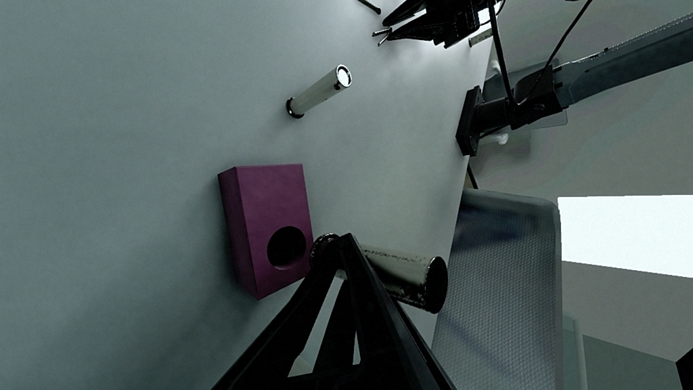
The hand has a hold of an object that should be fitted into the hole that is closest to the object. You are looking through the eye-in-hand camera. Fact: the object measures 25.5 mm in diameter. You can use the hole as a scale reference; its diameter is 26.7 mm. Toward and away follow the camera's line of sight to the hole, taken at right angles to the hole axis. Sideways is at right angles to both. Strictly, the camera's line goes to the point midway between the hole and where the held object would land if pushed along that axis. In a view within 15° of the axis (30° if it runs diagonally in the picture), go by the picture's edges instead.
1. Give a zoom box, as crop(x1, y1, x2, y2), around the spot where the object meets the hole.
crop(240, 150, 480, 390)
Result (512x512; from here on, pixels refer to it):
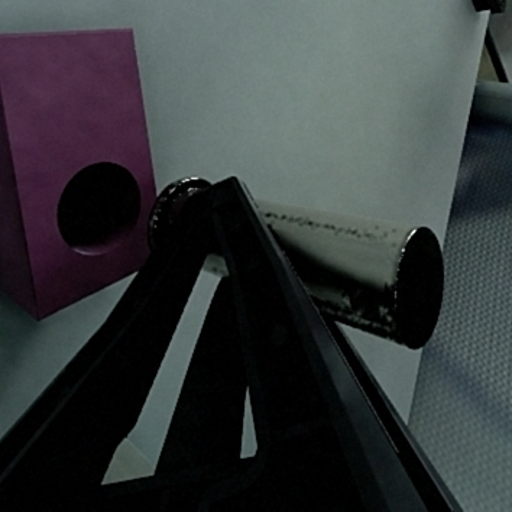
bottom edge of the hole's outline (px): [85, 254]
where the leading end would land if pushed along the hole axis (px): [138, 210]
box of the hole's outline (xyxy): [57, 162, 140, 254]
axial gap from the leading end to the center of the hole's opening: 23 mm

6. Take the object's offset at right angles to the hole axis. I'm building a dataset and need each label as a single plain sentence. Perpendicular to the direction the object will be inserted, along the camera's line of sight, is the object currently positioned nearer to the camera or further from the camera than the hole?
It is positioned further from the camera.

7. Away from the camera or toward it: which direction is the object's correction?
Toward the camera.
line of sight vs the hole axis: 30°

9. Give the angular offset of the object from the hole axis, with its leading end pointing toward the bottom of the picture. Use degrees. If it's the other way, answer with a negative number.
0
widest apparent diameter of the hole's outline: 96 px
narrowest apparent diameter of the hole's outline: 79 px
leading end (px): [185, 223]
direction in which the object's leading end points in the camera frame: [-0.69, 0.04, 0.72]
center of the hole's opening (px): [102, 207]
